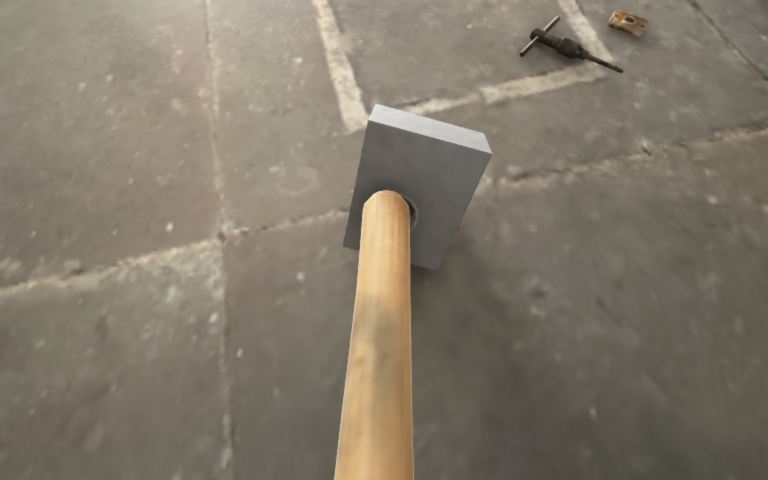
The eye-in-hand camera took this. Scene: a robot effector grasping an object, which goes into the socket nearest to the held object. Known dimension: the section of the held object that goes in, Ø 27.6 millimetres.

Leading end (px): (386,204)
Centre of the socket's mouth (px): (390,215)
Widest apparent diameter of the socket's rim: 50 px
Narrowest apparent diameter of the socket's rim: 42 px
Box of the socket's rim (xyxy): [366, 194, 415, 236]
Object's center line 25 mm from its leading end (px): (386,233)
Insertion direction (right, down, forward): [0.11, -0.60, 0.79]
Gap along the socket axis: 3.8 mm
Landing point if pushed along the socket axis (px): (386,200)
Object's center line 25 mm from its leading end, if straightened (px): (381,227)
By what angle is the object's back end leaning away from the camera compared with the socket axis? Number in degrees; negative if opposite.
9.7
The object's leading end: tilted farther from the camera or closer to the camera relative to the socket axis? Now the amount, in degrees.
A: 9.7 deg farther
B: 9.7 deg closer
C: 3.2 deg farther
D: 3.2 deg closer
B
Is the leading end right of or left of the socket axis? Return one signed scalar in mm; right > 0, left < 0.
-4.2
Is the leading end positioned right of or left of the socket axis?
Left
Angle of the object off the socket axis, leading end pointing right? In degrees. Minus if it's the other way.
-7.5
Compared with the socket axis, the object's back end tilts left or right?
Right
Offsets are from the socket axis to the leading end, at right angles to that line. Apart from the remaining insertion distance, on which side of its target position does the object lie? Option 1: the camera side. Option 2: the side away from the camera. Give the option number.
1
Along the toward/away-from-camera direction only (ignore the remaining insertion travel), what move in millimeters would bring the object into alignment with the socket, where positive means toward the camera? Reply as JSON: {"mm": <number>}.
{"mm": -10.4}
